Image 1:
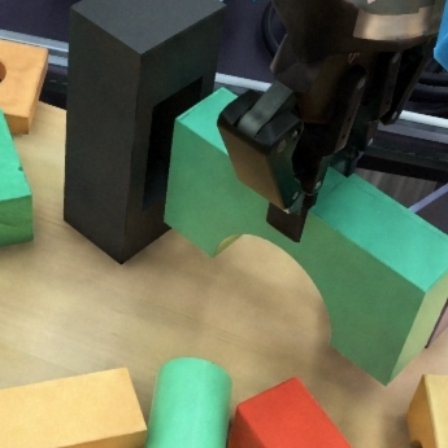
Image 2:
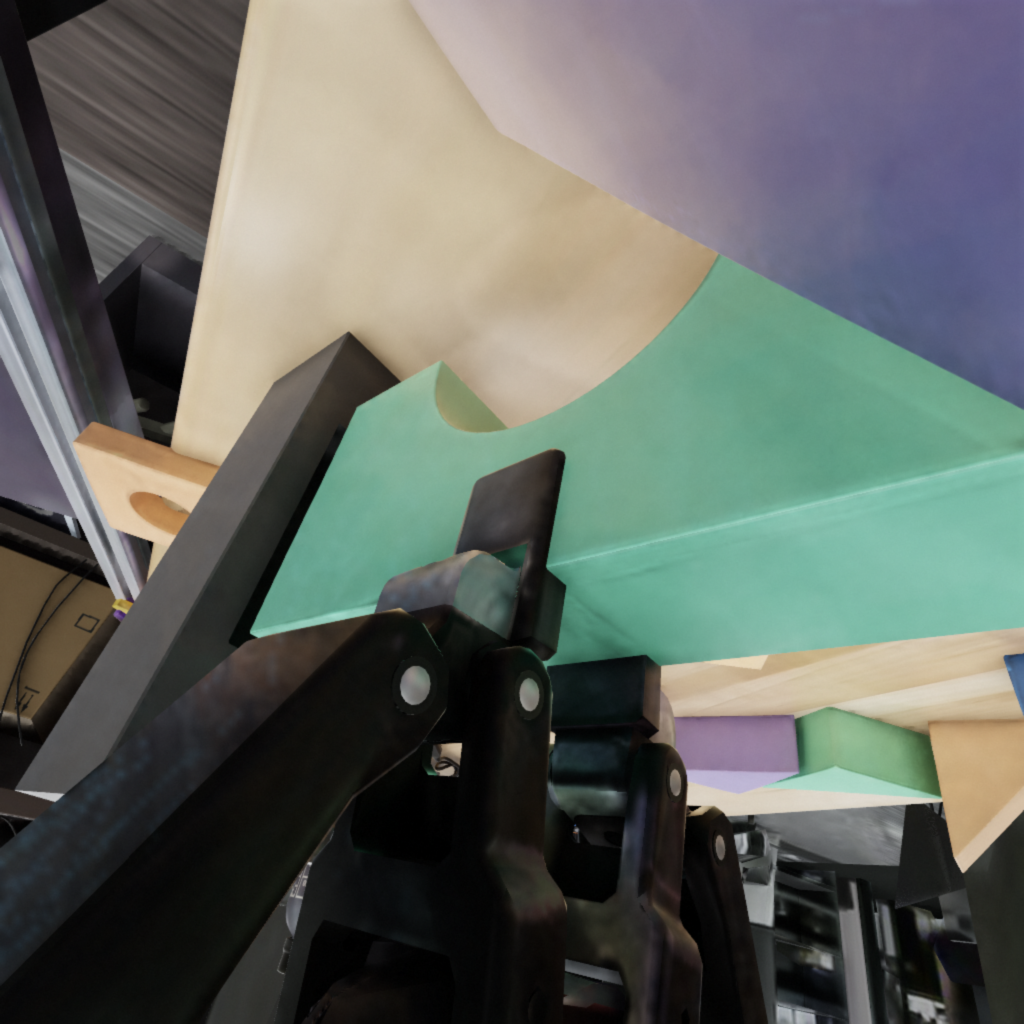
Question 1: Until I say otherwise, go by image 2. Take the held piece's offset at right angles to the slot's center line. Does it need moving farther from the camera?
Yes.

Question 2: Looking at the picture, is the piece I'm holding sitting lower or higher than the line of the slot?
higher

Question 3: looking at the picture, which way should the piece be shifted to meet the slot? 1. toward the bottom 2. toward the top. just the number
1
